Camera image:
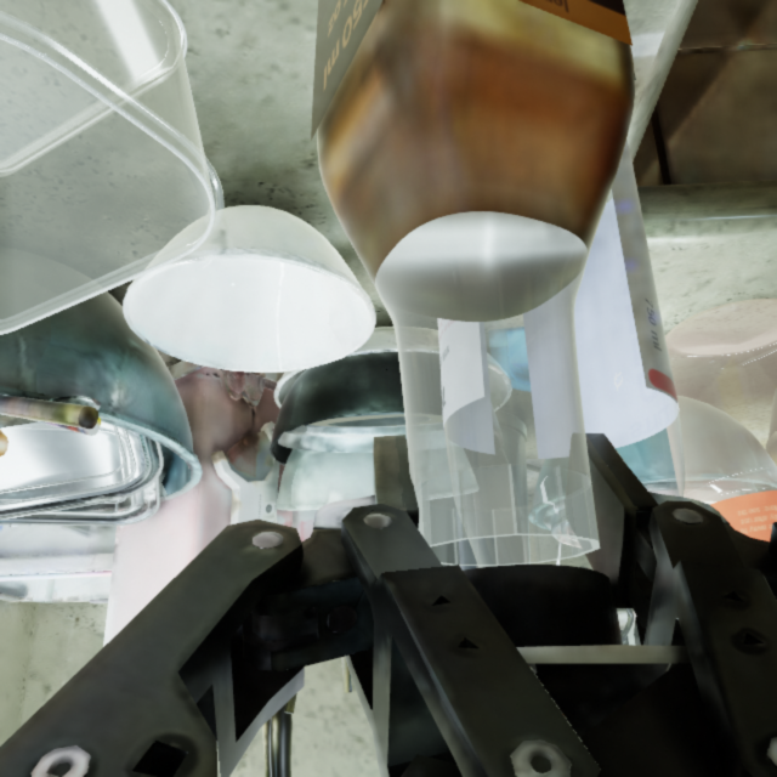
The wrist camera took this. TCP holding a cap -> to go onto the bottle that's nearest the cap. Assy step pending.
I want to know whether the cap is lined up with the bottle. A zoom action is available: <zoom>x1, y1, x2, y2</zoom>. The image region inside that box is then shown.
<zoom>310, 387, 700, 777</zoom>
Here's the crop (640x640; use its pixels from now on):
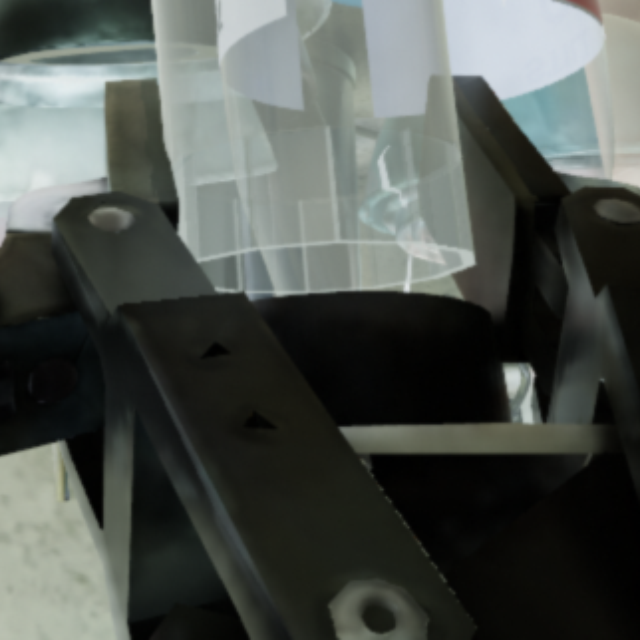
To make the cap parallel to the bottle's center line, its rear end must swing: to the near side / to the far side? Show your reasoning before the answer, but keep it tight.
If it were straight, the cap would be seen about 84° from end-on
It's seen about 78° from end-on
Its rear end leans 84 - 78 = 6° to the near side, so its leading end points to the far side
Answer: far side
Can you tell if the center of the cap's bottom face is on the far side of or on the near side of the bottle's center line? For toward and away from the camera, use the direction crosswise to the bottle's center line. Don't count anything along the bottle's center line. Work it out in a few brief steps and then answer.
Leading end at [322, 333], bottle at [320, 270]
Gap along the axis ≈ 5.9 mm
Pushed straight on, it lands at [318, 284]
Its miss has a component of 14.3 px to the far side
Scale that way ≈ 1.33 px/mm
Offset = 14.3 / 1.33 = 10.8 mm
Answer: far side
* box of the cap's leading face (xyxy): [157, 290, 493, 368]
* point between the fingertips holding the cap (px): [287, 141]
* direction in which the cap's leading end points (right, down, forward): [-0.03, -0.88, 0.47]
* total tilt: 6°
